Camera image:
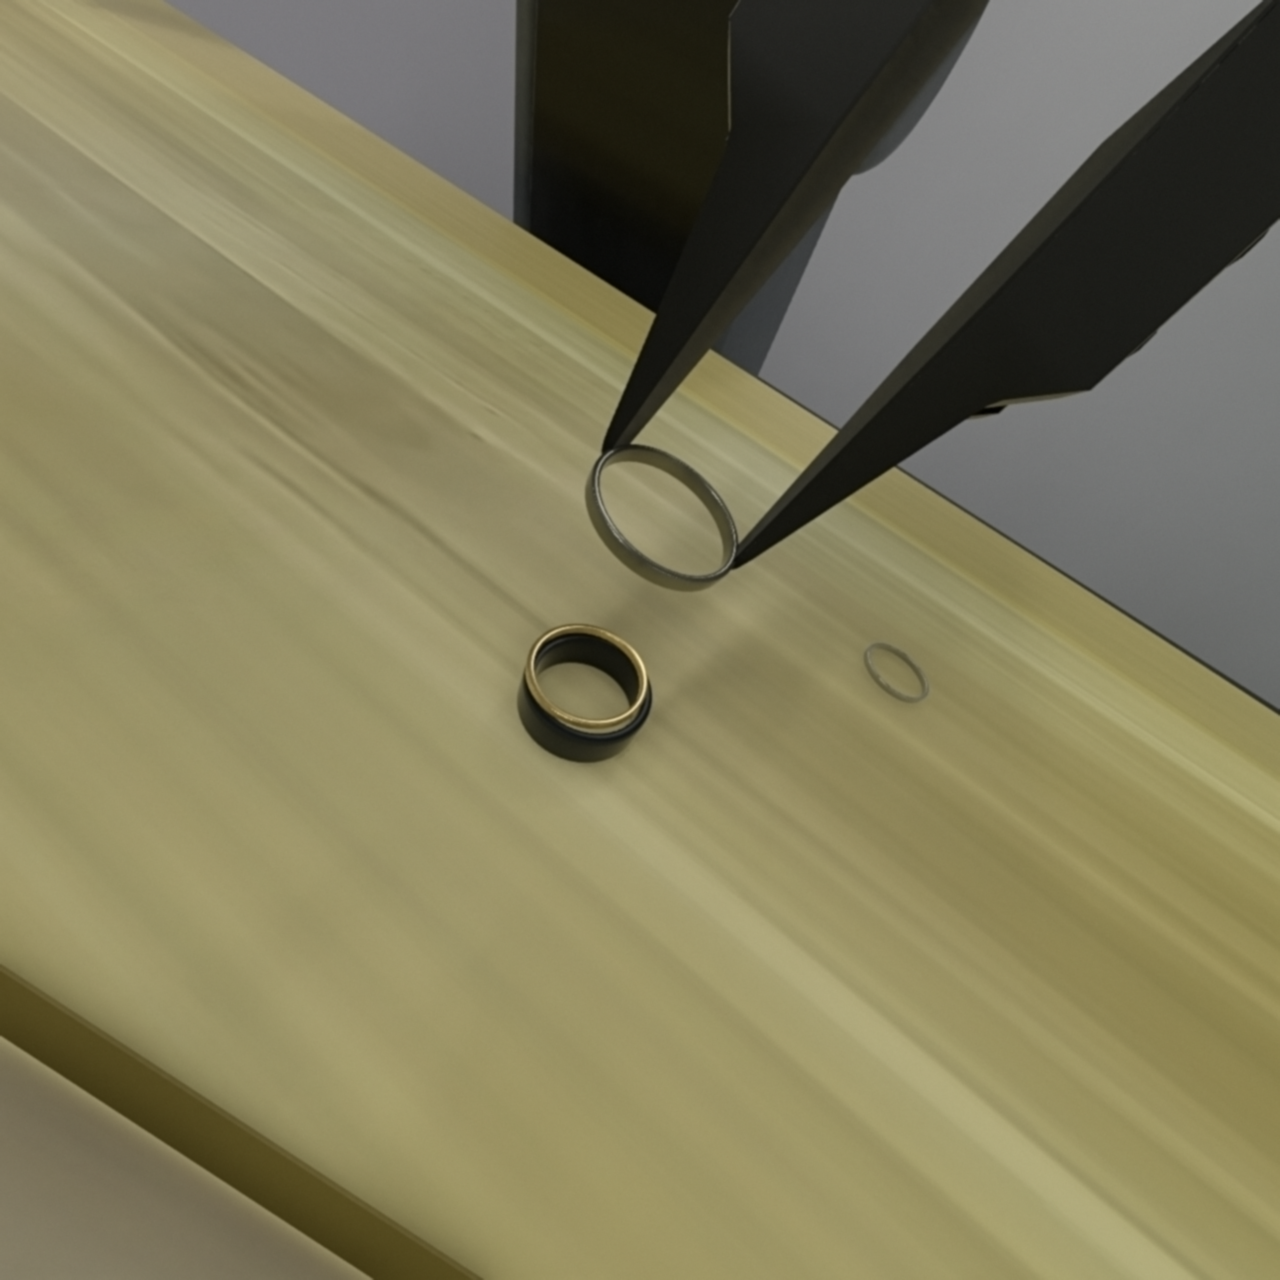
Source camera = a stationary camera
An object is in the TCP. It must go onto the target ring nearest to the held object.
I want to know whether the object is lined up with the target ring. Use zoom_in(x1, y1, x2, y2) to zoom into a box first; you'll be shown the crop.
zoom_in(430, 420, 870, 860)
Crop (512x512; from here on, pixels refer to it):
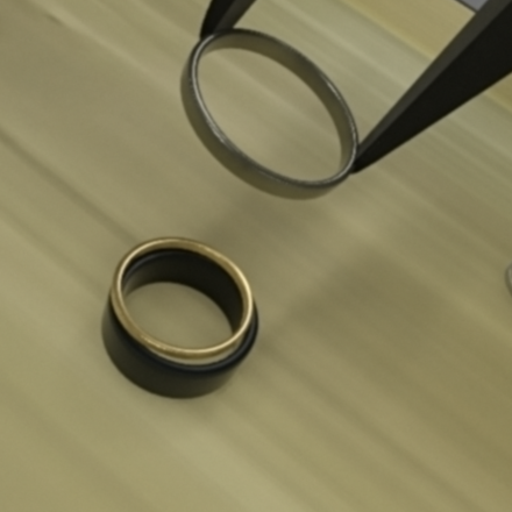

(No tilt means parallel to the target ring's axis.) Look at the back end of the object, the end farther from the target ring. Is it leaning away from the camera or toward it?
Toward it

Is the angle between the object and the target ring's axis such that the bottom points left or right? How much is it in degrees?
12° left

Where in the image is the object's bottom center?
(268, 118)

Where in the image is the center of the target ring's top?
(186, 290)

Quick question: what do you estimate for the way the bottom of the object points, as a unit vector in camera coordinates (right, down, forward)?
[-0.48, 0.45, 0.75]

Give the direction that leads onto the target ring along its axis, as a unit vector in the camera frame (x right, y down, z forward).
[-0.34, 0.62, 0.71]

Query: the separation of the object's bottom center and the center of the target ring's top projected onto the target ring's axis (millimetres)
32.0

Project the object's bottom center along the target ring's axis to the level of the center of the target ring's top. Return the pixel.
(188, 290)
